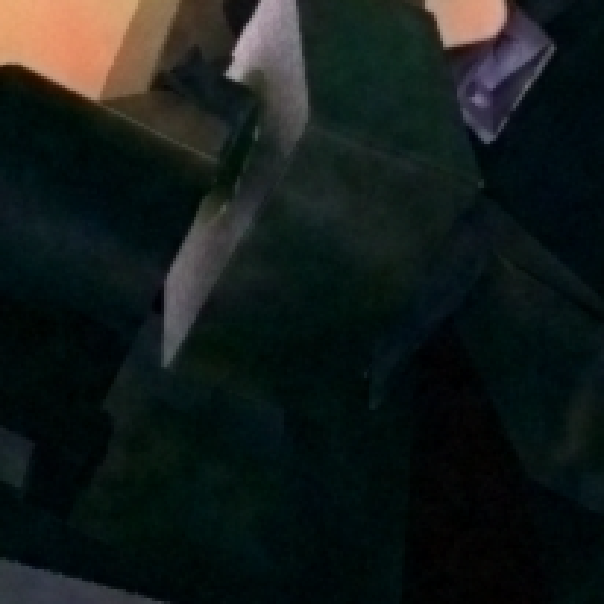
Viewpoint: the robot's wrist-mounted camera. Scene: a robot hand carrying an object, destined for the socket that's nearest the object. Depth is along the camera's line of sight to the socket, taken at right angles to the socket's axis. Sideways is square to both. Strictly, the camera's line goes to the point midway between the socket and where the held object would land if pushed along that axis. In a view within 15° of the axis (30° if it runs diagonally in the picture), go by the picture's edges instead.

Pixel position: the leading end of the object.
[242, 289]
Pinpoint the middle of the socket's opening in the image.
[220, 304]
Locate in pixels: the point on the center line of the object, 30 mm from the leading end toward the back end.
[351, 103]
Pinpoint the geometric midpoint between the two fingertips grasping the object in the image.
[317, 154]
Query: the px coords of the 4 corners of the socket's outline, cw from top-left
[172, 165], [308, 254], [277, 472], [111, 366]
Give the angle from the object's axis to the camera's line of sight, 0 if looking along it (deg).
54°
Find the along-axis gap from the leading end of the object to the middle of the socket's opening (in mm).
5.5 mm
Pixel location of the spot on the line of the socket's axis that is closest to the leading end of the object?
[243, 277]
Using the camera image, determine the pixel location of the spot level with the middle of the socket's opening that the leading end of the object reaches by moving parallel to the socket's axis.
[218, 317]
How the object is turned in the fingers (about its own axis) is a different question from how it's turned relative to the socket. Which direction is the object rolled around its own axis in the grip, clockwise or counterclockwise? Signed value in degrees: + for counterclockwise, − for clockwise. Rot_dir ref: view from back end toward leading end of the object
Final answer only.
10
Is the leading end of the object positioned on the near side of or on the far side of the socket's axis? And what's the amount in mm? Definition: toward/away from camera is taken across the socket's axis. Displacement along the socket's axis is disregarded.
near side, 2.1 mm
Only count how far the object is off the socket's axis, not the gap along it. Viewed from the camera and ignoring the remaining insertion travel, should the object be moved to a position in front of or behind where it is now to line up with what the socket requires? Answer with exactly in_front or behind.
behind
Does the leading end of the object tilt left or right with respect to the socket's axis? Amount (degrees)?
right, 9°
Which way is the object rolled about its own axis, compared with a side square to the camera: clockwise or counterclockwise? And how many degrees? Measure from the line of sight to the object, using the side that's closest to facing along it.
counterclockwise, 22°
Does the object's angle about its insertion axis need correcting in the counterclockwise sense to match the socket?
No.
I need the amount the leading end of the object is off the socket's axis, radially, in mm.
2.2 mm
